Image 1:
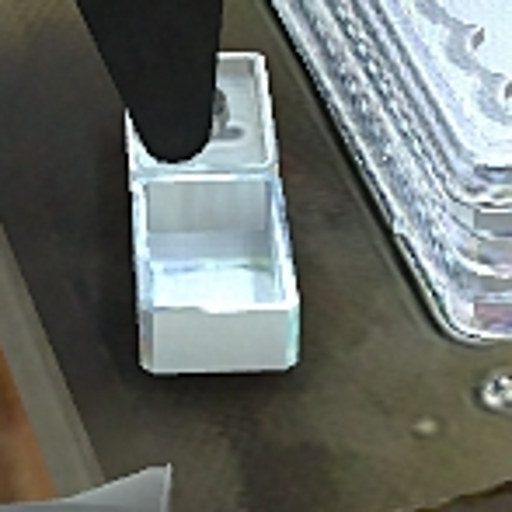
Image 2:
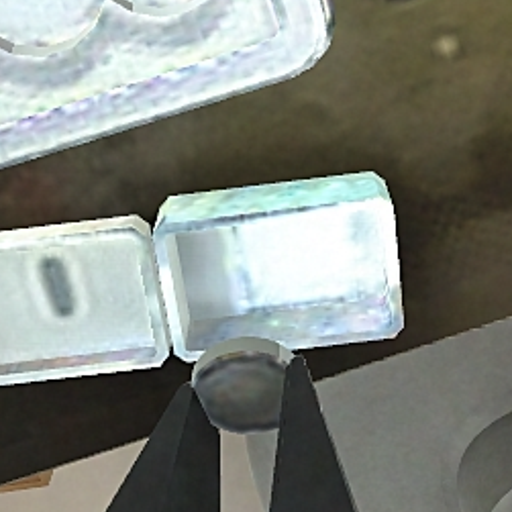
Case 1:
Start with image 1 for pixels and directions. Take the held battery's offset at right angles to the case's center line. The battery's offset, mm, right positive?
-3.5 mm
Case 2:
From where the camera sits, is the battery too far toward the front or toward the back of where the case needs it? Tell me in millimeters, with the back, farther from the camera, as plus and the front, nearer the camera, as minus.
+3.7 mm
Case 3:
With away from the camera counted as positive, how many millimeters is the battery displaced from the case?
3.7 mm
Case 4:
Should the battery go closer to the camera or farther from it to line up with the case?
Closer
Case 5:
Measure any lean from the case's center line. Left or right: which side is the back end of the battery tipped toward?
Left
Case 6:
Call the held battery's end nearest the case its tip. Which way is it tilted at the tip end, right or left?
right
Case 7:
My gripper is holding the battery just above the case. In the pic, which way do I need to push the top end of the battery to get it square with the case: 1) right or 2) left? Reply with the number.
1
